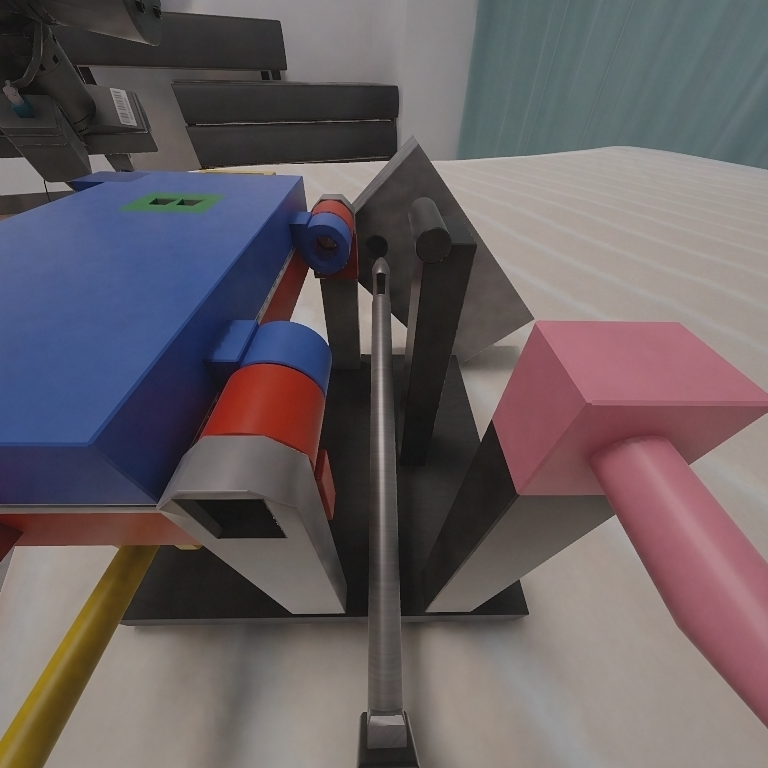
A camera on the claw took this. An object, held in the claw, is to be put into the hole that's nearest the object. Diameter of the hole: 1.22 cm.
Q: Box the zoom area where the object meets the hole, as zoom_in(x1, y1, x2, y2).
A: zoom_in(330, 200, 450, 320)
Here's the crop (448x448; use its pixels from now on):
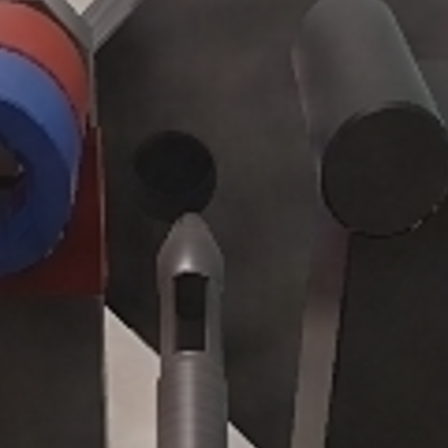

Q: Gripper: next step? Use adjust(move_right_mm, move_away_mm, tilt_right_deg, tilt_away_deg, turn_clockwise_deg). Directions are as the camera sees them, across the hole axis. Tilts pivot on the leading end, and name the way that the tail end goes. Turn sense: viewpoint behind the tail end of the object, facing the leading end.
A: adjust(-2.3, 0.5, 0, -15, 0)

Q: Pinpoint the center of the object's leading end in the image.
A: (189, 224)

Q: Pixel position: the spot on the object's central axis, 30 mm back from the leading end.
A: (191, 401)

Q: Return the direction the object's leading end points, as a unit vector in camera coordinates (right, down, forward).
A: [-0.01, -0.87, 0.49]

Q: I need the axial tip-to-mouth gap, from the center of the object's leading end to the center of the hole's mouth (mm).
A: 16.4 mm

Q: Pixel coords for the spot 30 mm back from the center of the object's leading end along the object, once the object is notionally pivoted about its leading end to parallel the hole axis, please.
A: (191, 343)

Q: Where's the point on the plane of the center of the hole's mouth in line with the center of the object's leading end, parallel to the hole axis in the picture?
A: (189, 174)
